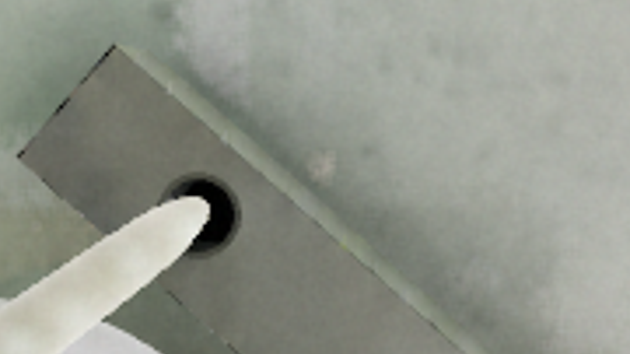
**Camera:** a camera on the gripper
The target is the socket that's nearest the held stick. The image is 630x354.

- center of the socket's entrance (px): [198, 215]
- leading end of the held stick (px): [197, 208]
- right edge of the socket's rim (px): [234, 215]
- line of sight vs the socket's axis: 5°
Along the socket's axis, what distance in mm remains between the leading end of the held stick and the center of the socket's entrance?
Hard to tell when looking along the axis: probably 105 to 149 mm. A side view would settle it.
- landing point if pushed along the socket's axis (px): [264, 185]
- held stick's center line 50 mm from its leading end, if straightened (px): [150, 225]
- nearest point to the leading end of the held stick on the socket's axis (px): [109, 249]
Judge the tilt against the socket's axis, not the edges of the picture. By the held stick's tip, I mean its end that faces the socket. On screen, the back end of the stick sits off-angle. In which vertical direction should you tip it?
Up
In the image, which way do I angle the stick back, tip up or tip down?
Tip down
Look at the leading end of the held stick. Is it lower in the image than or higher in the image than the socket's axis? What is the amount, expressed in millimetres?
higher, 4 mm
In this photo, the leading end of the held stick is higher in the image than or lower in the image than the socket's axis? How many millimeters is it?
higher, 4 mm
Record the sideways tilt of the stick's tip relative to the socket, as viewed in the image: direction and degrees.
Right, 8°
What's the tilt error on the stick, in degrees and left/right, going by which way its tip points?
8° right
